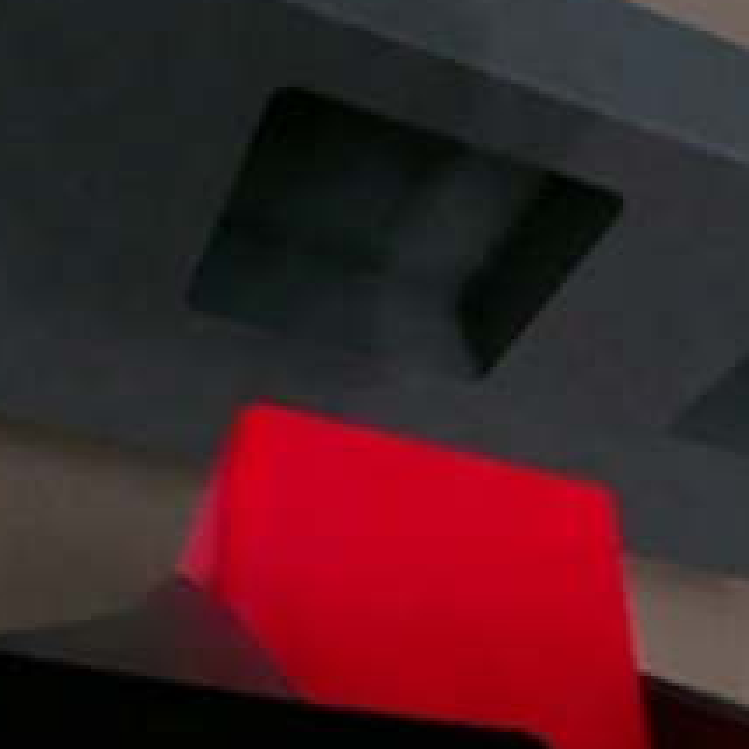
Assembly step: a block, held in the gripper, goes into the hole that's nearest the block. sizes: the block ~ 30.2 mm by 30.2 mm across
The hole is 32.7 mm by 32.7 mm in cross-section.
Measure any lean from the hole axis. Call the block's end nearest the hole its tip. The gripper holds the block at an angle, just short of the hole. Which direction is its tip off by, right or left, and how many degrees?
Left, 1.9 degrees
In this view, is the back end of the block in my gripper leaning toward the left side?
No
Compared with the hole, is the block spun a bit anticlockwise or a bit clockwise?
anticlockwise
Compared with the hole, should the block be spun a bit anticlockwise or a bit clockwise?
clockwise
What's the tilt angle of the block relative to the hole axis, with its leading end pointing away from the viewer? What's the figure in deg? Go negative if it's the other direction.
+12.9
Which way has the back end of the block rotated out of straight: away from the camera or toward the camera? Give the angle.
Toward the camera, 12.9°
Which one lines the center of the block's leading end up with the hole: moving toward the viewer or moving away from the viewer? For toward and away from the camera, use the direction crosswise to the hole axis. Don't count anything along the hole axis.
Toward
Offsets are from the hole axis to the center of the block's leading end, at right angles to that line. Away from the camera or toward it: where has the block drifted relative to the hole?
Away from it
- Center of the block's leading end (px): (373, 564)
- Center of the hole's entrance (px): (393, 256)
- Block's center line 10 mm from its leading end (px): (372, 666)
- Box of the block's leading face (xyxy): [152, 395, 619, 693]
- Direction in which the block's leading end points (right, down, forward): [-0.04, -0.72, 0.69]
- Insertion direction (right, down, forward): [0.02, -0.86, 0.52]
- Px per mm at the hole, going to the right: 10.7
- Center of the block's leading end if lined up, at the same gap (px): (377, 555)
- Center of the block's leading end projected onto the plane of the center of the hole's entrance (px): (389, 268)
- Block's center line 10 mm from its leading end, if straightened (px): (367, 679)
